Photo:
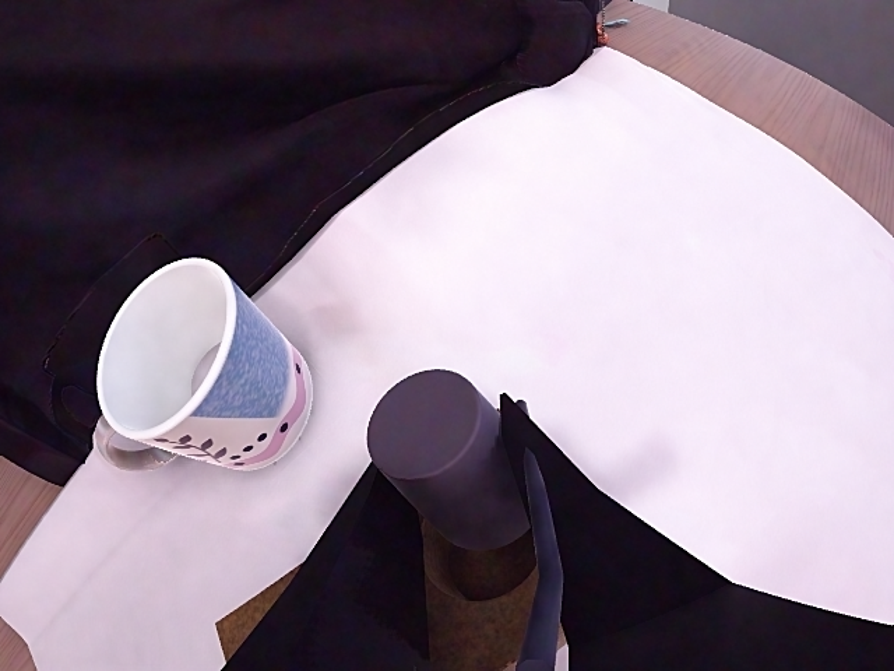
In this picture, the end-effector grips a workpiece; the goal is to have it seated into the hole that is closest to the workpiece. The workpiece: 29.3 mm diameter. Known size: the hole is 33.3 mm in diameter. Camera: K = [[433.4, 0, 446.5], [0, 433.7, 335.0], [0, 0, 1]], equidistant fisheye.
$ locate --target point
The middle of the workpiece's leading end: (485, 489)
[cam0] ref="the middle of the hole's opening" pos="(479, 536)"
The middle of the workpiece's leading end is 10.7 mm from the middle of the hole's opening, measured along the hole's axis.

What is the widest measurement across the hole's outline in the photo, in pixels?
132

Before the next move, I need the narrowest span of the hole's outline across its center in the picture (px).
119

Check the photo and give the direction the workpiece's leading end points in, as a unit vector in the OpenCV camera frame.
[0.38, 0.61, 0.69]

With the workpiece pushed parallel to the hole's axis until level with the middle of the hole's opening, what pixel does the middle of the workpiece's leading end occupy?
(498, 504)

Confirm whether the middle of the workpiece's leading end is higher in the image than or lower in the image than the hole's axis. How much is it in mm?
8 mm higher

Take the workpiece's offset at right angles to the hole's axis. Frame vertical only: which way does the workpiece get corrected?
Toward the bottom

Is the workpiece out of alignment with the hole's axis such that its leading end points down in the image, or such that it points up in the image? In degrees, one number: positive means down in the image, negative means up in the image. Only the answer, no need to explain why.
-2

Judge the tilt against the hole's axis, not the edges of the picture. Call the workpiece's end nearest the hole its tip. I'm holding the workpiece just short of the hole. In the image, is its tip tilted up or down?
Up

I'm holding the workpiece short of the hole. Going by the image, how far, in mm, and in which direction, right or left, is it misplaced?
5 mm, right

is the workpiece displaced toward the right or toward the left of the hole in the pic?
toward the right
